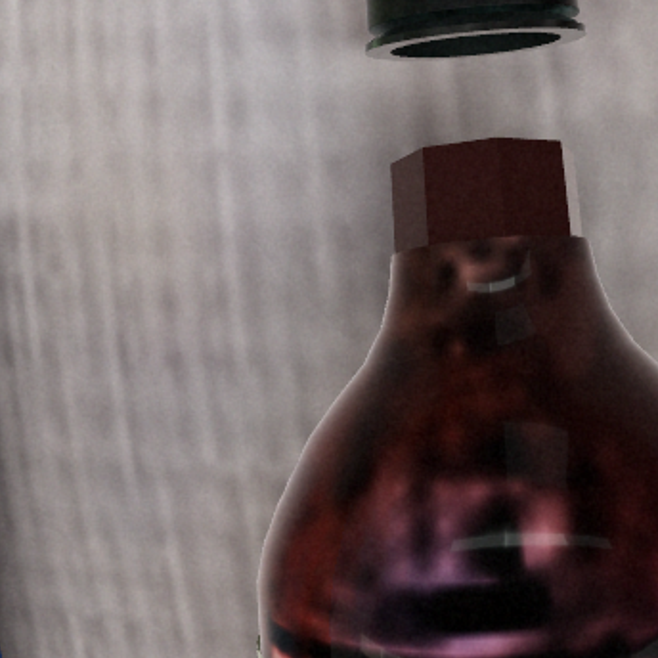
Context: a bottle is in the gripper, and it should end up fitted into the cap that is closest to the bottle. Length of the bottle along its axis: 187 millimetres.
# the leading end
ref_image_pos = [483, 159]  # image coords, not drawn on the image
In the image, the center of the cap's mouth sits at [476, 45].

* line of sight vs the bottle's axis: 77 degrees
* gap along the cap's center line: 15.2 mm
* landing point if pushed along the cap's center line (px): [472, 44]
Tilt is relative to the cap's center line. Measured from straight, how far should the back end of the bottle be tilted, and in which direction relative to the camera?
14°, away from the camera
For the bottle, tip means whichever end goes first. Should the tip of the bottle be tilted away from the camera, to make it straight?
No
